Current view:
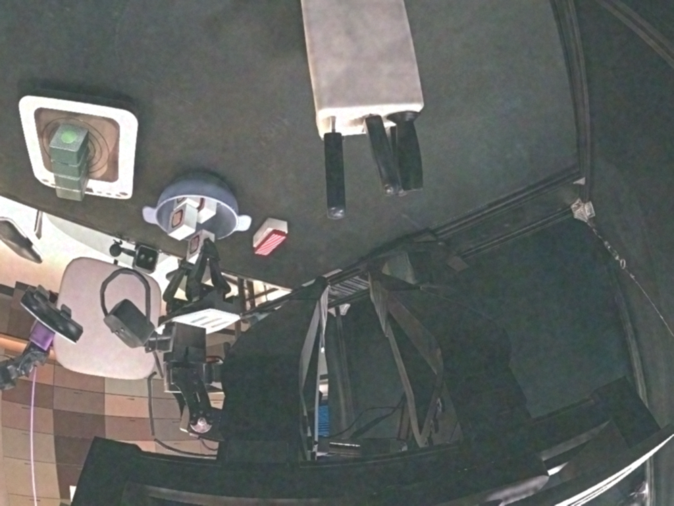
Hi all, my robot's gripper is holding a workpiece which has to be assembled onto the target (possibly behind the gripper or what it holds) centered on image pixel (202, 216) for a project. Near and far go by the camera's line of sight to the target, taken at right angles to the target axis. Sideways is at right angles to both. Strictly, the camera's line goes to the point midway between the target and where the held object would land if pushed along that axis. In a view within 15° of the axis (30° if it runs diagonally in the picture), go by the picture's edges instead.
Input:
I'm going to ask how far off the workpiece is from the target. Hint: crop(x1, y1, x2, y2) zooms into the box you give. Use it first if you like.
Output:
crop(150, 170, 250, 270)
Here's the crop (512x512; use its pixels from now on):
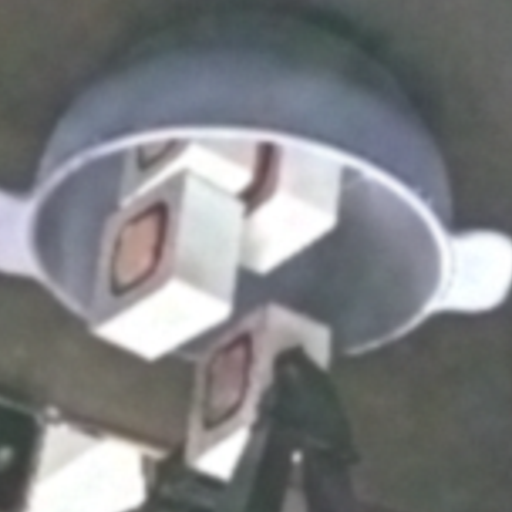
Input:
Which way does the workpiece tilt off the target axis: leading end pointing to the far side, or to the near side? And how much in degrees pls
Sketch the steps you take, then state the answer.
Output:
Leading end at (263, 335)
20 mm back along its center line: (257, 399)
If it were straight, that would be at (258, 399)
The difference has a component of 0.2 px to the near side
At about 1.7 px/mm, that's 0.2 / 1.7 = 0.1 mm
Its rear end leans asin(0.1 / 20) = 0° that way
Final answer: 0°
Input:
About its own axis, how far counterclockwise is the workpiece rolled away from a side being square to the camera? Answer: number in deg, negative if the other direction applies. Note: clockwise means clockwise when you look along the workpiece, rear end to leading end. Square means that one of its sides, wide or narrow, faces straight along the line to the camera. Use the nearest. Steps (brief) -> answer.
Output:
Across its leading end, its midline runs from (232, 322) to (294, 347)
Square to the camera, that would run from (227, 331) to (300, 338)
So it's rolled about 30° clockwise
Final answer: -30
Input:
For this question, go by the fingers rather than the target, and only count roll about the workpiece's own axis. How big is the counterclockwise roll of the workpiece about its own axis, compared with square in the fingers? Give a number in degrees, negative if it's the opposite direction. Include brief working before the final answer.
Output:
Across its leading end, its midline runs from (232, 322) to (294, 347)
Square in the fingers, that would run from (233, 322) to (294, 347)
So it's rolled about 1° counterclockwise
Final answer: 1
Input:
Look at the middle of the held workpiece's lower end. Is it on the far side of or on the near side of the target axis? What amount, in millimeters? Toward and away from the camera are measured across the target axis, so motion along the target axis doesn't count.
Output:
Far side, 9.8 mm
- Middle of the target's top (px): (267, 238)
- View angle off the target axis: 57°
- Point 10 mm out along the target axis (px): (264, 268)
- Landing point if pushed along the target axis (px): (271, 257)
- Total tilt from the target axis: 1°
